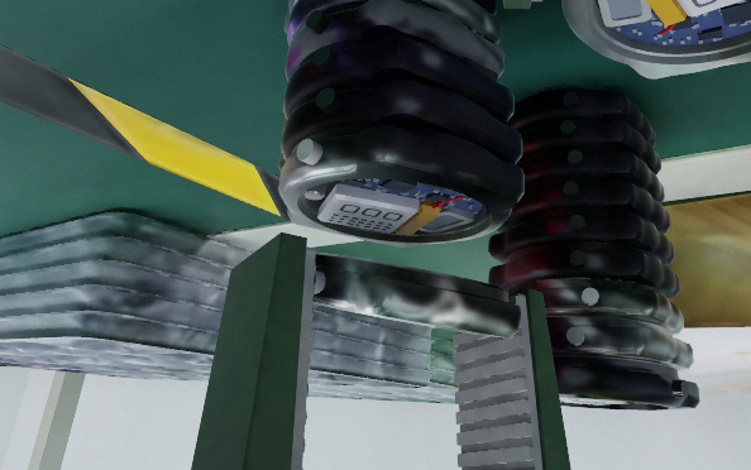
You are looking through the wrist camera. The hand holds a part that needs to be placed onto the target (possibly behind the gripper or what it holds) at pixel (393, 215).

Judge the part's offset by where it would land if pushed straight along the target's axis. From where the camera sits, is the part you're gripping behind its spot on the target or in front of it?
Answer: Behind
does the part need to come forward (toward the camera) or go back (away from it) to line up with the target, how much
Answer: forward, 10.9 mm
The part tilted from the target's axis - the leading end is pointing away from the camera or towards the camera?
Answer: Towards
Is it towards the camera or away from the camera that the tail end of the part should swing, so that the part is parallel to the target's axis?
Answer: Towards
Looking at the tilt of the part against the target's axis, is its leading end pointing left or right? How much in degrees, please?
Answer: Right, 6°
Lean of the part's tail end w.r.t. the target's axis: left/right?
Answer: Left
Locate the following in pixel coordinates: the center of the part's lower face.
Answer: [405, 271]
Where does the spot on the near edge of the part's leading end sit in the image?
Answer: [405, 265]
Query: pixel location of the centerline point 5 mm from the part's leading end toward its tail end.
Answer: [401, 295]
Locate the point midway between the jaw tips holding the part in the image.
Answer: [396, 286]
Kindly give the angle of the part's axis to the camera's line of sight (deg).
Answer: 87°
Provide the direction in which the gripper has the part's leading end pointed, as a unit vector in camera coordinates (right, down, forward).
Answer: [0.18, -0.96, 0.20]
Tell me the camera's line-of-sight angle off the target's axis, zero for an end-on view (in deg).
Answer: 72°
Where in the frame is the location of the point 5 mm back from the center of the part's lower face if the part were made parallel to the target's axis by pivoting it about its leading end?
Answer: [403, 295]
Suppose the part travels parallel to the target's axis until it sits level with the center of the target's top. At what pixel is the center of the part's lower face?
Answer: [409, 232]
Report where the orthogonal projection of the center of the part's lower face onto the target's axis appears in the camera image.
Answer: [389, 256]
